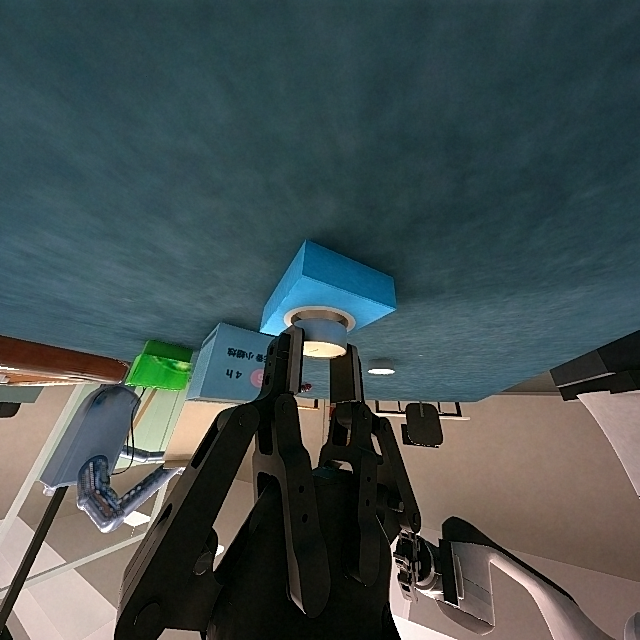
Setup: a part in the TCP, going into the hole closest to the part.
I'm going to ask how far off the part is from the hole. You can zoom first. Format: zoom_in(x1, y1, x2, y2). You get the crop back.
zoom_in(260, 280, 370, 390)
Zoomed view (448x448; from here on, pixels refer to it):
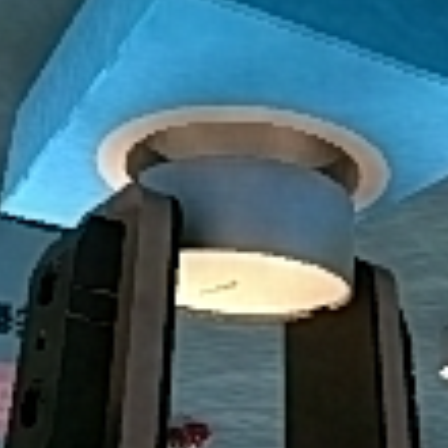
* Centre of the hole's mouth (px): (242, 176)
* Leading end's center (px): (240, 203)
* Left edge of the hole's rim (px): (124, 168)
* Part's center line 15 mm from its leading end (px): (234, 289)
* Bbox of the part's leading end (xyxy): [127, 153, 354, 241]
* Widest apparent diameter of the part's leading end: 228 px
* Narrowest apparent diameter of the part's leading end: 87 px
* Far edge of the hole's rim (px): (239, 219)
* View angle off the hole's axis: 66°
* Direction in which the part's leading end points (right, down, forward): [0.06, -0.90, 0.42]
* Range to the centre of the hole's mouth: 14.2 cm
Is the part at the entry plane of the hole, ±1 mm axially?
No
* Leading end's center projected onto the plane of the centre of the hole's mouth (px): (241, 180)
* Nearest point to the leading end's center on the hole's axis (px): (240, 198)
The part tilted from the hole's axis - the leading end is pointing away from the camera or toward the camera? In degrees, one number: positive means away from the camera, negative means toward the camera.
0
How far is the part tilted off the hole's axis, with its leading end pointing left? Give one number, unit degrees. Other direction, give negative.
0
